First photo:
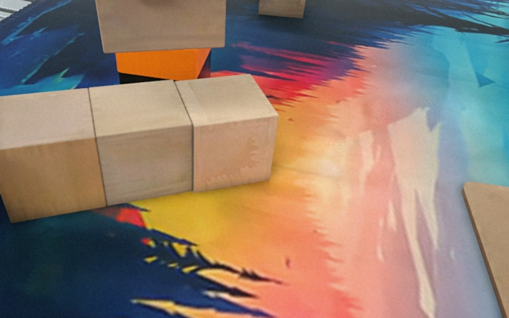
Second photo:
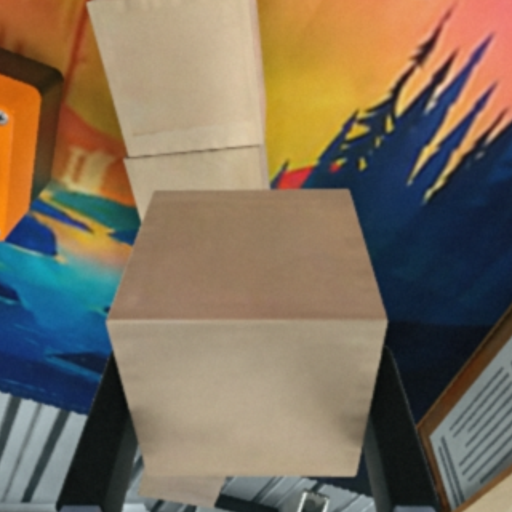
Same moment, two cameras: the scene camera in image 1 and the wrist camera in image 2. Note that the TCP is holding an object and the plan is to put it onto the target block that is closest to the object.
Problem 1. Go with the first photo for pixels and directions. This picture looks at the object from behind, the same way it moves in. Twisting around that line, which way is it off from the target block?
Clockwise.

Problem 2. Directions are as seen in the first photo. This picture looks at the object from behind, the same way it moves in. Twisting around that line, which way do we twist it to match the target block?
Counterclockwise.

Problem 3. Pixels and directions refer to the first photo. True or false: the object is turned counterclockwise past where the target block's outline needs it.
False

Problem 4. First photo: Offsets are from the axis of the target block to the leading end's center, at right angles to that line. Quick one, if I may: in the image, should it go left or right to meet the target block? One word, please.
left

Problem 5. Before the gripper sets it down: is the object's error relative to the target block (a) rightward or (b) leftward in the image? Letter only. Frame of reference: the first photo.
a

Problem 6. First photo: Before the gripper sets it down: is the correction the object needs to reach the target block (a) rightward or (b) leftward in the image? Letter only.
b

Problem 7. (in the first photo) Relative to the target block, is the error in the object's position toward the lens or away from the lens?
Toward the lens

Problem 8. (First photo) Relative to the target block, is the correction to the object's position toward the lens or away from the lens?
Away from the lens

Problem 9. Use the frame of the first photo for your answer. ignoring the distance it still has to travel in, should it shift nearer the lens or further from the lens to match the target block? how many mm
further from the lens, 25 mm
